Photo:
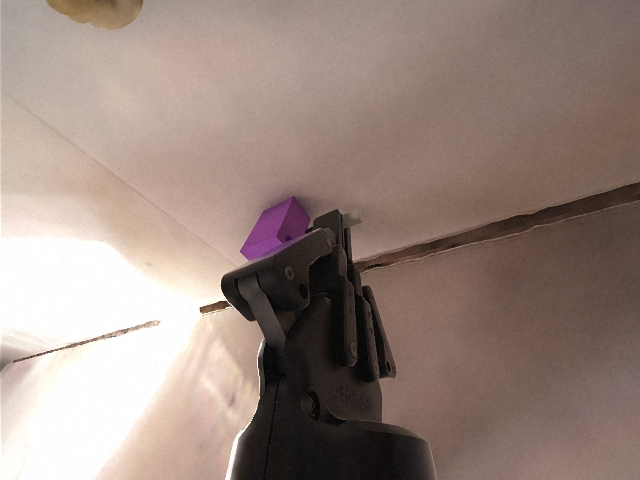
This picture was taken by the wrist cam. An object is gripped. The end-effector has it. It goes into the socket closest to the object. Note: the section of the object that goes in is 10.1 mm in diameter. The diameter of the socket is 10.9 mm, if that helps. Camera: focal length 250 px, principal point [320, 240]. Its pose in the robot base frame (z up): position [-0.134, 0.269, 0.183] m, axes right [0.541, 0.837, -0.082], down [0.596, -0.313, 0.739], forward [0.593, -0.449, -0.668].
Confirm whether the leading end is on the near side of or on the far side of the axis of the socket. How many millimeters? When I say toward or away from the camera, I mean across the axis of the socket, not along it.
far side, 3.2 mm
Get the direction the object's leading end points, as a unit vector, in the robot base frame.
[0.00, -1.00, 0.01]
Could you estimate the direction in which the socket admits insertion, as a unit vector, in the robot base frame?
[0.00, -1.00, 0.00]
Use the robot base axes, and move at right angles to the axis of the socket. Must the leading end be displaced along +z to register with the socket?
yes
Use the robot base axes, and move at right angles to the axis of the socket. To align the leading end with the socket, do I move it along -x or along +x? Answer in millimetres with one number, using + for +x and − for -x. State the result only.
-2.4
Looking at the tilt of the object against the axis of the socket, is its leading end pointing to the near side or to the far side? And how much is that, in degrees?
0°
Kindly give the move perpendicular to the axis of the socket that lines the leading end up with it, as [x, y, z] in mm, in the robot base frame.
[-2.4, 0.0, 2.2]
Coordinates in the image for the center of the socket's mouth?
[289, 241]
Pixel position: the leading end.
[308, 235]
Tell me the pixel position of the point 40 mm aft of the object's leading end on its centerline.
[354, 216]
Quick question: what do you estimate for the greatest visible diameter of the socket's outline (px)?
14 px
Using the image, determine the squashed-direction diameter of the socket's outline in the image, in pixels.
7 px
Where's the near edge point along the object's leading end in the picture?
[305, 236]
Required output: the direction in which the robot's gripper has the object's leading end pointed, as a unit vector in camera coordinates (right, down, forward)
[-0.84, 0.32, 0.44]
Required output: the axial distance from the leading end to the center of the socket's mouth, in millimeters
16.0 mm
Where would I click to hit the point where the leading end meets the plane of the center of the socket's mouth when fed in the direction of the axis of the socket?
[292, 241]
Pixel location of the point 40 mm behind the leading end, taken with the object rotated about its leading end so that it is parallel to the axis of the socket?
[354, 217]
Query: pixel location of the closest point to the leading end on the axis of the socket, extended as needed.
[306, 235]
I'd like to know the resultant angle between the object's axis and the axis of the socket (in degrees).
1°
